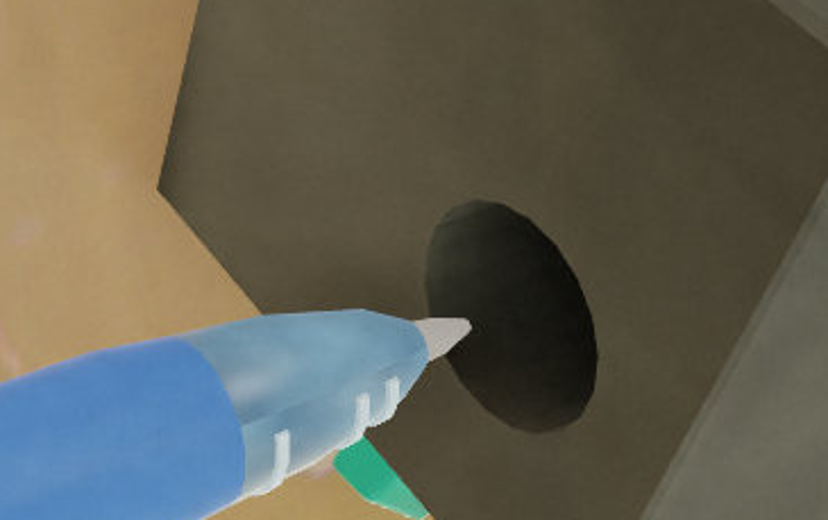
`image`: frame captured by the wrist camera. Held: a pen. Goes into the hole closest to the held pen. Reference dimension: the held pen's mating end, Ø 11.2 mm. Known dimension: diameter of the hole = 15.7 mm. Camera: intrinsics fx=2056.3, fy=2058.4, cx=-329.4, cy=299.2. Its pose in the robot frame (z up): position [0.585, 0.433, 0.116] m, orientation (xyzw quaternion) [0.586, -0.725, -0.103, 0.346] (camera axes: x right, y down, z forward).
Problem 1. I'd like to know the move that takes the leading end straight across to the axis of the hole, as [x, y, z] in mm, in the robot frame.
[-6.3, 0.0, -5.0]
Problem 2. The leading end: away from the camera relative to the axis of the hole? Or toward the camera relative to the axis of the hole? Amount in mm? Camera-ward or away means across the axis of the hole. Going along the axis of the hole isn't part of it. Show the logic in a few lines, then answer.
Leading end at (466, 325), hole at (506, 317)
Gap along the axis ≈ 8.5 mm
Pushed straight in, it lands at (580, 284)
Its miss has a component of 81.4 px toward the camera
Scale that way ≈ 10.17 px/mm
Offset = 81.4 / 10.17 = 8.0 mm
Answer: 8.0 mm toward
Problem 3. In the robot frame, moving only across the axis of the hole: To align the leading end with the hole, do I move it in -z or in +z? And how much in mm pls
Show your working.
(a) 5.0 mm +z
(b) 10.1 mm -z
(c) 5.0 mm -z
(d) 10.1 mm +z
Move down in the image ≈ 0.4 mm, along [-0.66, 0.00, 0.75]
Move away from the camera ≈ 8.0 mm, along [-0.75, 0.00, -0.66]
z: 0.4 × 0.75 + 8.0 × -0.66 = -5.0 mm
Answer: c
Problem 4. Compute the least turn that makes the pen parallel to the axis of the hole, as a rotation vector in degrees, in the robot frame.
[1, 0, 0]
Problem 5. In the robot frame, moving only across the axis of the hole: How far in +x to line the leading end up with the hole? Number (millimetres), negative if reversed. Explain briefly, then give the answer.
Move down in the image ≈ 0.4 mm, along [-0.66, 0.00, 0.75]
Move away from the camera ≈ 8.0 mm, along [-0.75, 0.00, -0.66]
x: 0.4 × -0.66 + 8.0 × -0.75 = -6.3 mm
Answer: -6.3
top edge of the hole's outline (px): (459, 204)
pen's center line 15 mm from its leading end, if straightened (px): (254, 401)
